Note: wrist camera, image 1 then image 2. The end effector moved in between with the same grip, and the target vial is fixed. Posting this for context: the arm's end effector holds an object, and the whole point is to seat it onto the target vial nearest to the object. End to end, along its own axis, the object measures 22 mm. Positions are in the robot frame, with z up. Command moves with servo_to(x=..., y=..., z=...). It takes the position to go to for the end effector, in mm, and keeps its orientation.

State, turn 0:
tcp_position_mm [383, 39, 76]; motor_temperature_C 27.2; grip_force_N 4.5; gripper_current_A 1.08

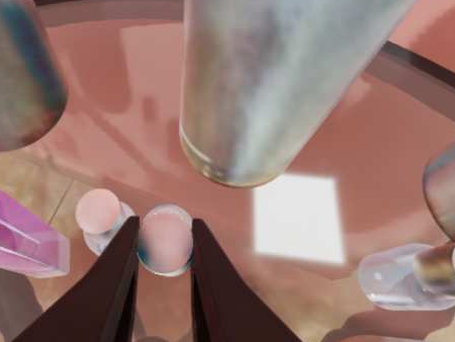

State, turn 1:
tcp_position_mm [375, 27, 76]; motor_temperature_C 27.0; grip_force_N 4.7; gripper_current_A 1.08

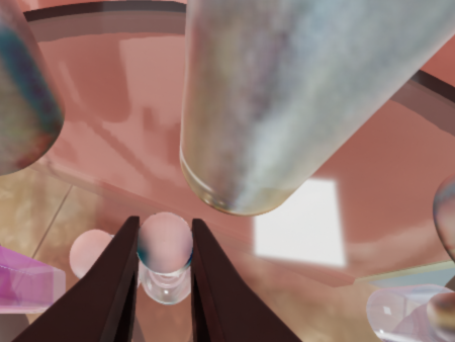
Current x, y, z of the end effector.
[375, 27, 76]
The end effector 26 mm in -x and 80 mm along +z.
servo_to(x=349, y=27, z=156)
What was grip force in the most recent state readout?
4.7 N
